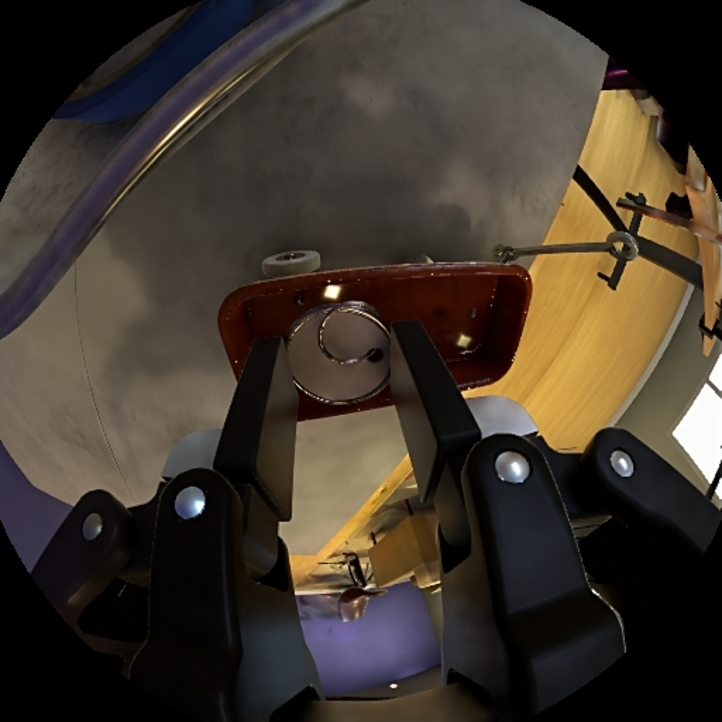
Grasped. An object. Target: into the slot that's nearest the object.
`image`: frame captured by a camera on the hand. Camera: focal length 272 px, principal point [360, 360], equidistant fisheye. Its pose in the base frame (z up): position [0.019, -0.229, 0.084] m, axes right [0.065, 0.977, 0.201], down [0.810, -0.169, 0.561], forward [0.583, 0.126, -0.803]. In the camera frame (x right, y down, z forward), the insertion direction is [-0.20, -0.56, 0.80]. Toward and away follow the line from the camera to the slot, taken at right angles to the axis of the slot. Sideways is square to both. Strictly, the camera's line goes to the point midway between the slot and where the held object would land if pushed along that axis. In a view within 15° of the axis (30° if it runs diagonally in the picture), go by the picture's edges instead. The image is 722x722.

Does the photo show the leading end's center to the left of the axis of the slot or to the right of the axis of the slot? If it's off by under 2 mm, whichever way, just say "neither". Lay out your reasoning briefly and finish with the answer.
Leading end at [342, 354], slot at [398, 348]
Gap along the axis ≈ 6.4 mm
Pushed straight in, it lands at [339, 342]
Its miss has a component of 51.7 px left
Scale that way ≈ 3.45 px/mm
Offset = 51.7 / 3.45 = 15.0 mm
So: left
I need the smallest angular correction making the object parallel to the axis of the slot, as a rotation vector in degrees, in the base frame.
[-6, 1, 0]
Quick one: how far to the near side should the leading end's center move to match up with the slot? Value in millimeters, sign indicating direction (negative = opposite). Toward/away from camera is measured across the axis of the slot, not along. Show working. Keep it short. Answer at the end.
Leading end at [342, 354], slot at [398, 348]
Gap along the axis ≈ 6.4 mm
Pushed straight in, it lands at [339, 342]
Its miss has a component of 30.0 px to the near side
Scale that way ≈ 2.86 px/mm
Offset = 30.0 / 2.86 = 10.5 mm
So: -10.5
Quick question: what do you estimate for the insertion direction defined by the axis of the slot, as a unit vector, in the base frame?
[0.00, 0.00, -1.00]
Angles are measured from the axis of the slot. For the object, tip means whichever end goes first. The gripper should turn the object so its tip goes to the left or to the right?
So the tip goes to the left.
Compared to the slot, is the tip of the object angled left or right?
Right.
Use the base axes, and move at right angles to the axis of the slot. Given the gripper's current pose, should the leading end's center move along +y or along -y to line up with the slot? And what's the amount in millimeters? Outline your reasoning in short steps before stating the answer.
Move right ≈ 15.0 mm, along [-0.30, 0.95, 0.00]
Move to the far side ≈ 10.5 mm, along [0.95, 0.30, 0.00]
y: 15.0 × 0.95 + 10.5 × 0.3 = 17.4 mm
So: 17.4 mm +y
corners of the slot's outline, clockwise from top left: [219, 304], [531, 274], [504, 378], [261, 423]
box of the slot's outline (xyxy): [219, 274, 531, 423]
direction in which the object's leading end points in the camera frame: [-0.10, -0.57, 0.82]
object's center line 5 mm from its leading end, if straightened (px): [345, 365]
